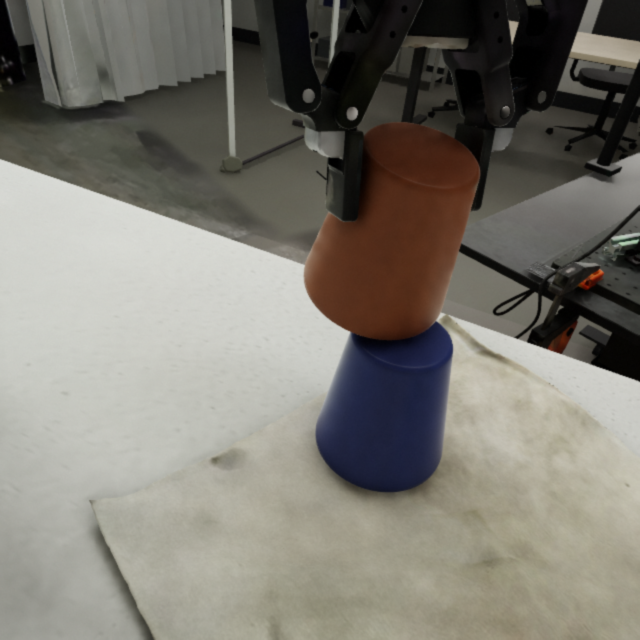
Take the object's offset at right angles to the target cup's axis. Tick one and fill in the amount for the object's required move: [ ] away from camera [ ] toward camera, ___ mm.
Toward camera, 23.2 mm
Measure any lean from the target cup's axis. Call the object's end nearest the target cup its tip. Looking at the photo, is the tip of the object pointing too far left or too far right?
It's pointing too far left.
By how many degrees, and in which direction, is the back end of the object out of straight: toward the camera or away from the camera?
10°, toward the camera
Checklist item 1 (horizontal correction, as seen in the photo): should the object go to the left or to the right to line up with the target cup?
Right
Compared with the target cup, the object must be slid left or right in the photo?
Right
